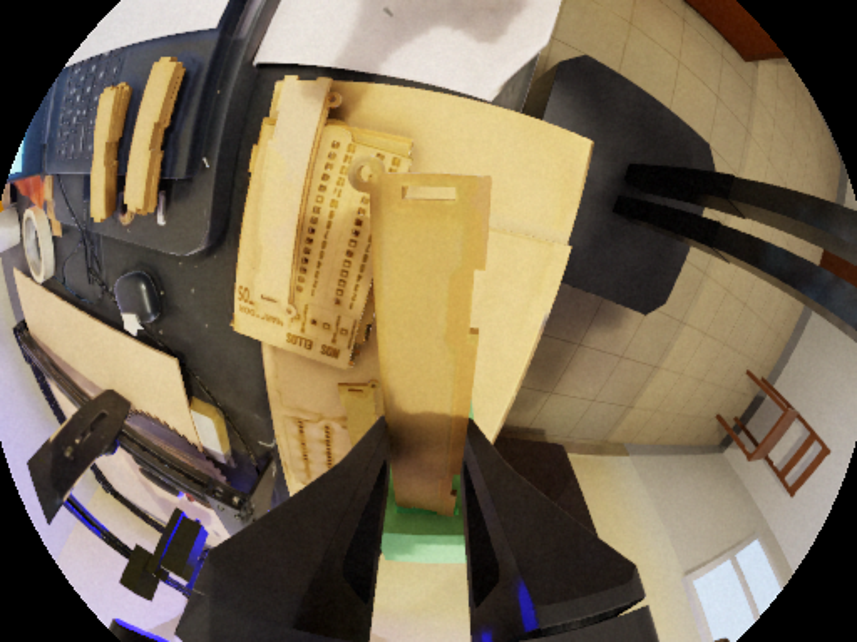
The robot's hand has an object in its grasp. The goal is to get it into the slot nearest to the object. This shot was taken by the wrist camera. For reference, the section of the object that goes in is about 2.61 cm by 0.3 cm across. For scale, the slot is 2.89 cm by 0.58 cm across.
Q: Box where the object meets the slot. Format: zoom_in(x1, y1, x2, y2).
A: zoom_in(310, 350, 510, 550)
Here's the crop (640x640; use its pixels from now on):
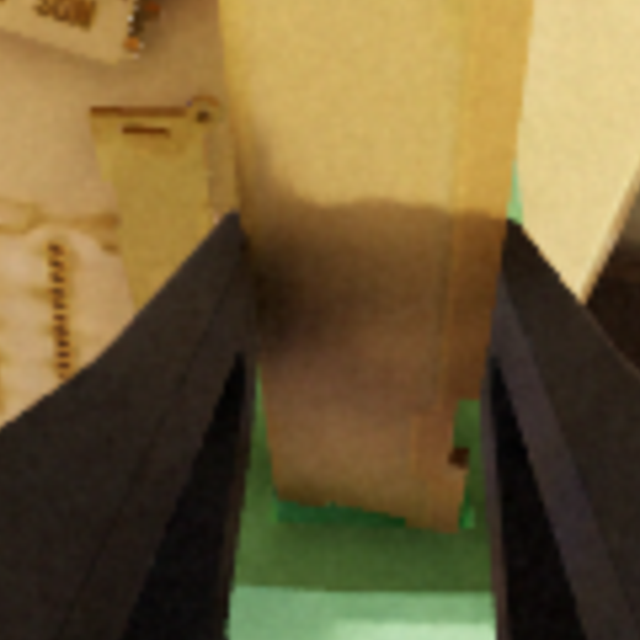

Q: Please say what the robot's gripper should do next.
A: Twist the object 11° anticlockwise, as seen from its tail end. Then guide it straight in.

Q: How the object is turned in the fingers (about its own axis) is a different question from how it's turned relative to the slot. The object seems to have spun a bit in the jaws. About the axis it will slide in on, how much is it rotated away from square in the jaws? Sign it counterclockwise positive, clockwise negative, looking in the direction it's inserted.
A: -12°

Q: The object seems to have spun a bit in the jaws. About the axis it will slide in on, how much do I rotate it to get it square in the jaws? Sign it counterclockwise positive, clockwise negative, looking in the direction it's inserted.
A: 12°
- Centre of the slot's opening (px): [370, 508]
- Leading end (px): [366, 509]
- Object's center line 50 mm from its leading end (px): [368, 295]
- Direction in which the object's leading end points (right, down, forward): [-0.01, 0.88, 0.47]
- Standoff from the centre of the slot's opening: 0.7 mm
